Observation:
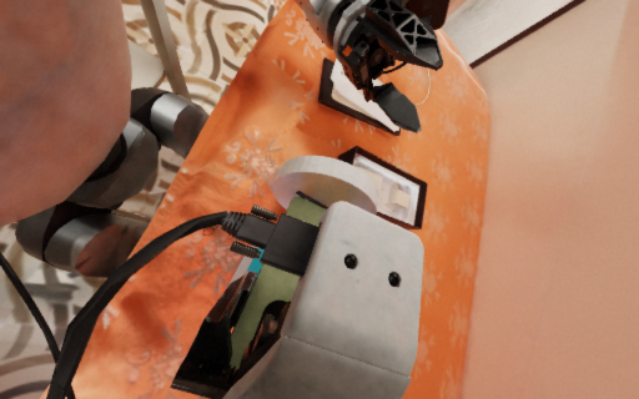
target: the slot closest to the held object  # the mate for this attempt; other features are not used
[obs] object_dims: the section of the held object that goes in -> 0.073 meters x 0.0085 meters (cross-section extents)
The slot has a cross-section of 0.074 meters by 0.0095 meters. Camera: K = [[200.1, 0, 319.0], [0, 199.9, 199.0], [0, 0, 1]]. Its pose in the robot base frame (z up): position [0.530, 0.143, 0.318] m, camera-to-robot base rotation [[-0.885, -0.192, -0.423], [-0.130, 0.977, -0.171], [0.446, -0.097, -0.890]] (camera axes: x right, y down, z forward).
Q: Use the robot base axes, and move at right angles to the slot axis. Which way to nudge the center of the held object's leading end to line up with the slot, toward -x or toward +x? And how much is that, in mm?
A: -x, 1.5 mm

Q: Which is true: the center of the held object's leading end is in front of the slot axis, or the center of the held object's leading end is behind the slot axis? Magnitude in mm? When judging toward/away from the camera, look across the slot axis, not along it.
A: Hard to tell from this view: somewhere between 12.0 mm in front and 3.0 mm behind. A closer look or another angle would help.

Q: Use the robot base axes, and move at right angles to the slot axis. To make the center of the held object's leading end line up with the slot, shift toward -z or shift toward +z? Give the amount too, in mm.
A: Can't tell exactly from this view: somewhere between 12.0 mm -z and 0.0 mm. I'd look again from closer, or from another side.

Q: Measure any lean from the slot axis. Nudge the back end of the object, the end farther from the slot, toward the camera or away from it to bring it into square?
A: Away from it

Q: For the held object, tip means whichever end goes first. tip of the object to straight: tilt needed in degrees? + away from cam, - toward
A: -12°

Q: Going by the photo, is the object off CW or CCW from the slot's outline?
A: It's off 15° CCW.

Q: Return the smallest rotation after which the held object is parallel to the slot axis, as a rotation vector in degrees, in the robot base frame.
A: [-10, 2, 5]

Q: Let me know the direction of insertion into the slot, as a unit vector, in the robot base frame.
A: [-0.27, -0.94, -0.23]

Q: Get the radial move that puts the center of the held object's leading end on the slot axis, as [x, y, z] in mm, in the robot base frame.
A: [-1.5, 1.3, -3.3]
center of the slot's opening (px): (322, 206)
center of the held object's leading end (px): (321, 208)
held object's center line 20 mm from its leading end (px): (317, 222)
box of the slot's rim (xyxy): [294, 190, 347, 219]
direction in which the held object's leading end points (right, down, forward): [0.24, -0.73, 0.65]
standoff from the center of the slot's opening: 5.7 mm
